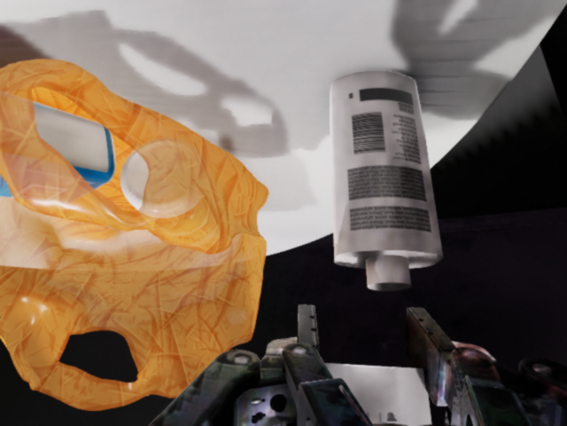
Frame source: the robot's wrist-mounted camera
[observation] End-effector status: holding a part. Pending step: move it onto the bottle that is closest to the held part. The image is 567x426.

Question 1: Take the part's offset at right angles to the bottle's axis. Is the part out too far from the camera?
Yes

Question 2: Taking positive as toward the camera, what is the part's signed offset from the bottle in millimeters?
-3.4 mm

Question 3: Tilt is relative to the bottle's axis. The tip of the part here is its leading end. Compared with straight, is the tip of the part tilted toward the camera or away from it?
The tip is tilted 2° away from the camera.

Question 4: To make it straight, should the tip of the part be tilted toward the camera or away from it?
The tip should be tilted 2° toward the camera.

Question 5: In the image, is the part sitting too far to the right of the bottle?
No
